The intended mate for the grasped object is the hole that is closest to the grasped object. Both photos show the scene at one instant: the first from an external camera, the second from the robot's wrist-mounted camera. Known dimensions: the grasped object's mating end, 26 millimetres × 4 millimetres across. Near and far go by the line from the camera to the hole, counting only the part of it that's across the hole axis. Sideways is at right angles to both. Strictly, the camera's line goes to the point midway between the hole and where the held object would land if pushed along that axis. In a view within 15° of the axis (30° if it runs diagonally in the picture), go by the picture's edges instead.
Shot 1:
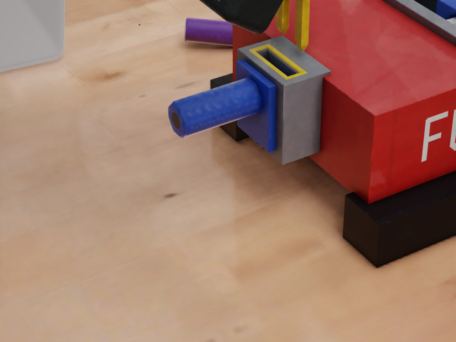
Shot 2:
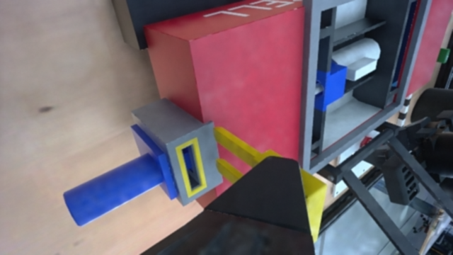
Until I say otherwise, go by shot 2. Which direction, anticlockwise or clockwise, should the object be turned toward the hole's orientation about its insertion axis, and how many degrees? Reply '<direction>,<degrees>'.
anticlockwise,4.3
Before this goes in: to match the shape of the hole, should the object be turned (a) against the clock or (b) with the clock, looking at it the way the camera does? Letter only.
a
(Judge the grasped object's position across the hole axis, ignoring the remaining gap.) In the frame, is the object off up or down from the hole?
up
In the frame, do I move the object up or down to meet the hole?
down
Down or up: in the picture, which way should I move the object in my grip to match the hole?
down
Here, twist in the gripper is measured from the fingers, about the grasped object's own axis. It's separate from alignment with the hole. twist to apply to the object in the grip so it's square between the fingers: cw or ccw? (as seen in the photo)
ccw
